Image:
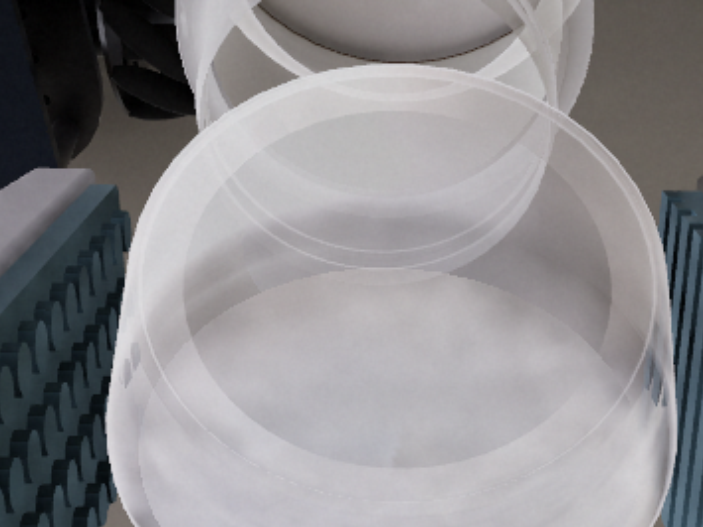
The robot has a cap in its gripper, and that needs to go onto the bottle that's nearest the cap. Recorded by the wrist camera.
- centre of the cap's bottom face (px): (396, 309)
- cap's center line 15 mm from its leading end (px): (390, 431)
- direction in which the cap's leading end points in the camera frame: [0.04, -0.72, 0.69]
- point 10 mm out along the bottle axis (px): (371, 181)
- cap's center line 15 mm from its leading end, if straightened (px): (389, 435)
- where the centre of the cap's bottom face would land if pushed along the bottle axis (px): (404, 130)
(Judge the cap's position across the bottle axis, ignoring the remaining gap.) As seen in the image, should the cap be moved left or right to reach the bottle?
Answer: Left
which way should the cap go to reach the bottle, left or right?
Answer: left
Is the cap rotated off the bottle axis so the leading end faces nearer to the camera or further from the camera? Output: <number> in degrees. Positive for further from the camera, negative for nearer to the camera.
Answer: 1
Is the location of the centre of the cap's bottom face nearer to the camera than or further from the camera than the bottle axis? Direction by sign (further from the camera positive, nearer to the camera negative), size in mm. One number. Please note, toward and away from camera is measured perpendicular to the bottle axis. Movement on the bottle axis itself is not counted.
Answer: 0.6
